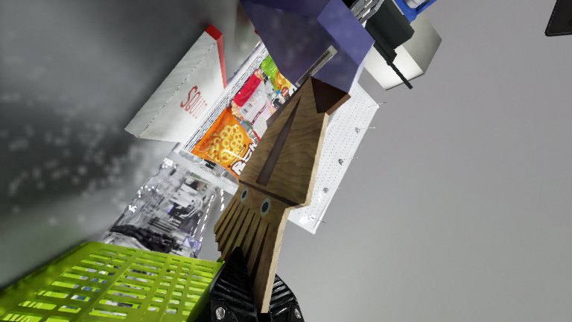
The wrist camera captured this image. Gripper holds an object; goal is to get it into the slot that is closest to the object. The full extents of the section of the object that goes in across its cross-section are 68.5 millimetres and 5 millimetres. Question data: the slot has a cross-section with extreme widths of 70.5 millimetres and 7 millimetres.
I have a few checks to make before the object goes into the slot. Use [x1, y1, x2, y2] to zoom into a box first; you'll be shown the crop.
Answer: [110, 0, 420, 310]
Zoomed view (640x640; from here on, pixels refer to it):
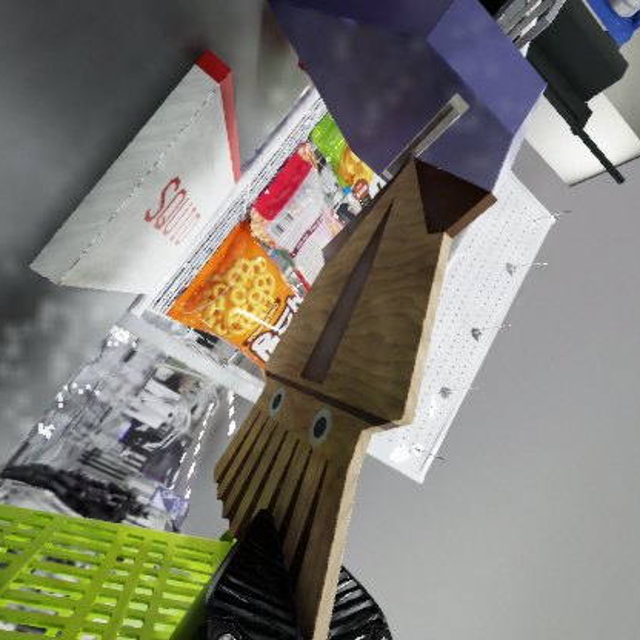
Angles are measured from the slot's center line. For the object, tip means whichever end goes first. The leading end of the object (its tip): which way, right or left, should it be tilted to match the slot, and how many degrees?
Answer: Right, 8°
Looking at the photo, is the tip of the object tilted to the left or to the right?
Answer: To the left.
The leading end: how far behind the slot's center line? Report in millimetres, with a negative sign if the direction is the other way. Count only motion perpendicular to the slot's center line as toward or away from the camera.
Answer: -7.5
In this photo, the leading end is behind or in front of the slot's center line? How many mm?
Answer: 7.5 mm in front
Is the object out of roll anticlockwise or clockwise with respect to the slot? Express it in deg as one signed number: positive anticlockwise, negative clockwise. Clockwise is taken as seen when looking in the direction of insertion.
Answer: -12
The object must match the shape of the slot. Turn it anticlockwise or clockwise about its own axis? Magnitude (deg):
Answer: 12 deg anticlockwise
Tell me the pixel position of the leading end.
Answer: (416,159)
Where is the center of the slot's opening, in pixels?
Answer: (417,146)
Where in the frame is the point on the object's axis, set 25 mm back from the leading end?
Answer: (398,198)
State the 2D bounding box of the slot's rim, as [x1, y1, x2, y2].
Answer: [386, 102, 460, 177]
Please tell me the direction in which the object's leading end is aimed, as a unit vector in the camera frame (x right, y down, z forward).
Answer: [0.39, -0.89, 0.21]
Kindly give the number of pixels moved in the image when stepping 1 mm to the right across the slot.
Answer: 1.8
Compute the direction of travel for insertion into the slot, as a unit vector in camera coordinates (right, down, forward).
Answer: [0.53, -0.83, 0.20]
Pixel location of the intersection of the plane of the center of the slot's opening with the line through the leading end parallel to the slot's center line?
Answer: (428,142)
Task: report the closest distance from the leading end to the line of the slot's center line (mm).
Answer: 8.4
